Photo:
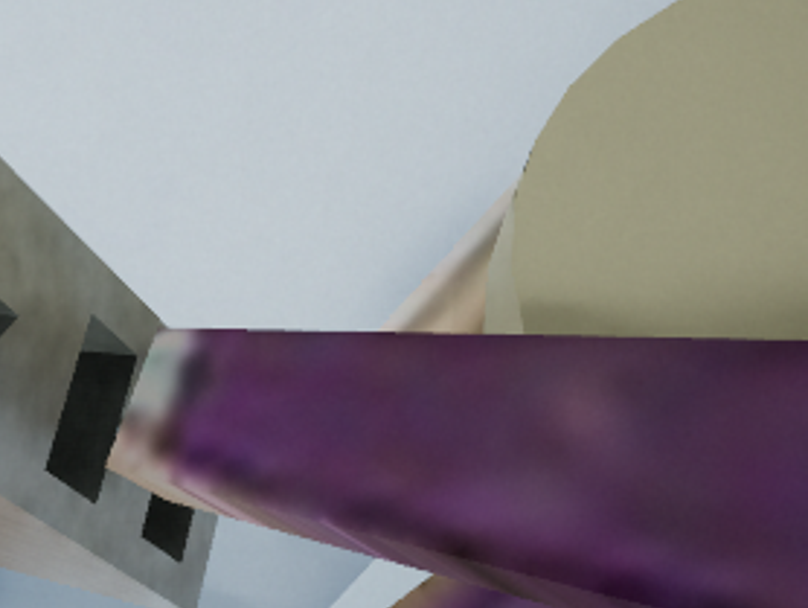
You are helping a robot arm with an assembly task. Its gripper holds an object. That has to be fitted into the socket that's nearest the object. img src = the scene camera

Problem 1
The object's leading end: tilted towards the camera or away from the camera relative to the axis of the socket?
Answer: away
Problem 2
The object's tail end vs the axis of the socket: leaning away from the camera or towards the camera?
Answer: towards
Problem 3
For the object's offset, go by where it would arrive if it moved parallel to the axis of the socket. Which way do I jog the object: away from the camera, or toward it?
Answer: toward
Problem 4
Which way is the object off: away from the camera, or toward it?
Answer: away
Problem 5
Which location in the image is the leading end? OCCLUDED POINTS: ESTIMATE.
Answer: (158, 414)
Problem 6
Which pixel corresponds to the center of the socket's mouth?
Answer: (93, 409)
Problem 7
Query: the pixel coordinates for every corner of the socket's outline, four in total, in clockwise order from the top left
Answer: (91, 312), (137, 355), (96, 505), (44, 469)
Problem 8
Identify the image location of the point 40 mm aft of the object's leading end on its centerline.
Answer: (658, 488)
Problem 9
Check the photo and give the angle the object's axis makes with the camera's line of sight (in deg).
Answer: 49°
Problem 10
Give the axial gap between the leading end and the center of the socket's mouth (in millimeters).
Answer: 6 mm
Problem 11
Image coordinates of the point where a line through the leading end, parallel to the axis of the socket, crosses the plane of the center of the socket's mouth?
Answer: (102, 406)
